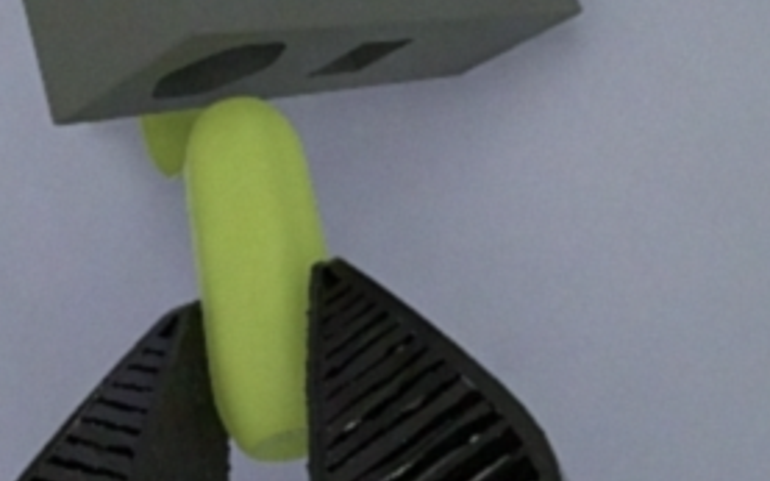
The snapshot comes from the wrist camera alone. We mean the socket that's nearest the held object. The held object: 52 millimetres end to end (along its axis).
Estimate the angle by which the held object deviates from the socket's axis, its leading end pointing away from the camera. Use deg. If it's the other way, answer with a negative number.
22
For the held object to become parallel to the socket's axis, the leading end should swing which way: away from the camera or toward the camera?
toward
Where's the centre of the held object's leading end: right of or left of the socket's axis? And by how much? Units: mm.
0.2 mm right
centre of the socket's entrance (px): (218, 71)
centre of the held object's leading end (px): (234, 117)
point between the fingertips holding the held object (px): (269, 294)
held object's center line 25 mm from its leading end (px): (259, 255)
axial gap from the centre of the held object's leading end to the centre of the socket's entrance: 8.5 mm
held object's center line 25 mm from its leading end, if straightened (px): (282, 265)
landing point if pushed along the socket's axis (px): (219, 71)
